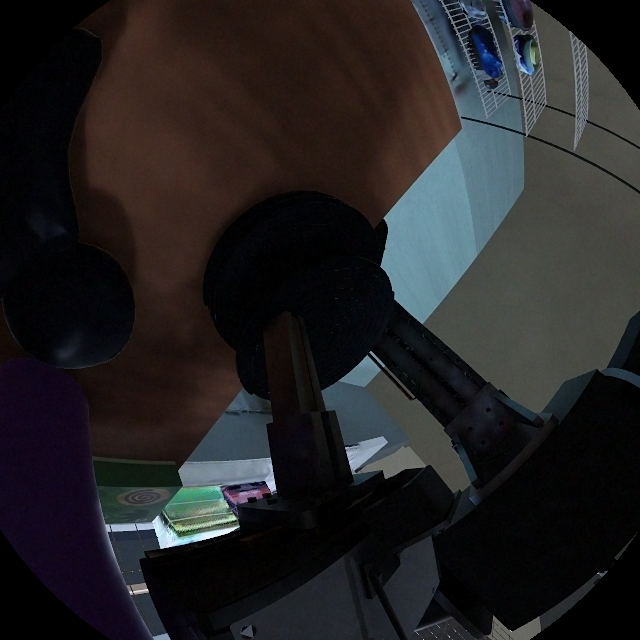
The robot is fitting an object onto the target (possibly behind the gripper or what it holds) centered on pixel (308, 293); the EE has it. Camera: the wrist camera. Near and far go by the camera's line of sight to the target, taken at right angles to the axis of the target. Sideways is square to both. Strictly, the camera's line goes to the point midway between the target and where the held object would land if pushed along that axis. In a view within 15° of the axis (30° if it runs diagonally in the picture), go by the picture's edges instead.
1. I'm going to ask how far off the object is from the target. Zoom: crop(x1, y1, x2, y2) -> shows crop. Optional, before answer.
crop(60, 80, 450, 470)
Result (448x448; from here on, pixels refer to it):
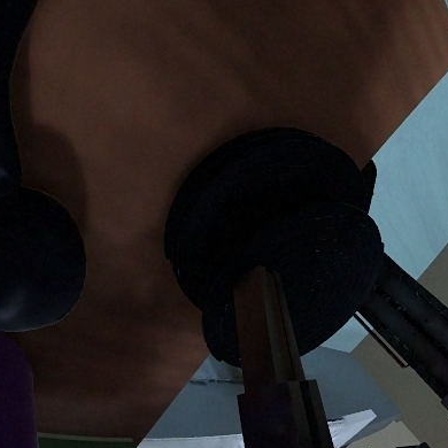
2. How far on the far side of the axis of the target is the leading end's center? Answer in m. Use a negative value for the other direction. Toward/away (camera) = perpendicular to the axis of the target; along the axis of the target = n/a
0.022
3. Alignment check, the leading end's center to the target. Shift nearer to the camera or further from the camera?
nearer
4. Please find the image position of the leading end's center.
(302, 296)
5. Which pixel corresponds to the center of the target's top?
(285, 244)
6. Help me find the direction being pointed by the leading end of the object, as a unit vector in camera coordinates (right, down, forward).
[-0.53, -0.60, 0.60]
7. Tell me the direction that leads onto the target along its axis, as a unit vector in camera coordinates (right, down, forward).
[-0.53, -0.59, 0.61]
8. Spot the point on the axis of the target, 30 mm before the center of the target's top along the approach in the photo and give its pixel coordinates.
(317, 277)
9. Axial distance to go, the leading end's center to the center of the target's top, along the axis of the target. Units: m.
0.018 m
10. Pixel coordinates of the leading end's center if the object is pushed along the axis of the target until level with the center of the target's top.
(286, 278)
